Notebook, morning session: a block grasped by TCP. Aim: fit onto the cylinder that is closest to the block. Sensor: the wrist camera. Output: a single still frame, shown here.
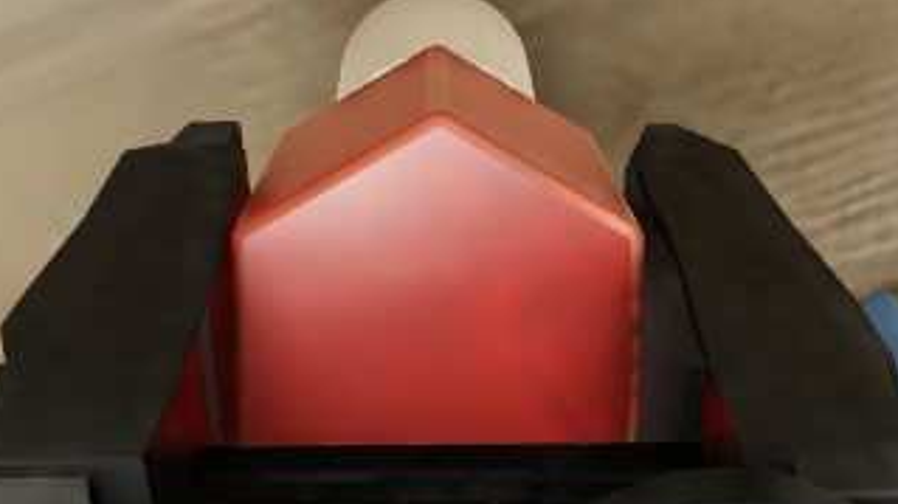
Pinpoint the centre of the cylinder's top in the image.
(436, 156)

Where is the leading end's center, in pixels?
(435, 223)

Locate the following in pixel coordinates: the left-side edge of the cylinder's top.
(327, 158)

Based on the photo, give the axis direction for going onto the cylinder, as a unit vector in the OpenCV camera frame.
[0.03, -0.39, 0.92]

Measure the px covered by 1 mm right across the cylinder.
7.5

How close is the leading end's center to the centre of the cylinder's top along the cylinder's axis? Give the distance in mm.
16.6 mm

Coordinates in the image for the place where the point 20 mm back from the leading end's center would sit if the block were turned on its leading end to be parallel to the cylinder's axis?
(437, 307)

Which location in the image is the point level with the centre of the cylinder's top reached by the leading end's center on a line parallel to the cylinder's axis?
(434, 166)

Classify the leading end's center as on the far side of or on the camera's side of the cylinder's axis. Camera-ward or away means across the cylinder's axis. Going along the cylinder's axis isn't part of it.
far side

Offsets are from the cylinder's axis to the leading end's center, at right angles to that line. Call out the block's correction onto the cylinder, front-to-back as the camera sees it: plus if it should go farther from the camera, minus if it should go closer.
-1.5 mm

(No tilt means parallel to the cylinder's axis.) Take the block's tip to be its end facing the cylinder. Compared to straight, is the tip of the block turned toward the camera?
No

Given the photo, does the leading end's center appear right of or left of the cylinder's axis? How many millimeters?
0.2 mm left

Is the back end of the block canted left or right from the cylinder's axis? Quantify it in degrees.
0°
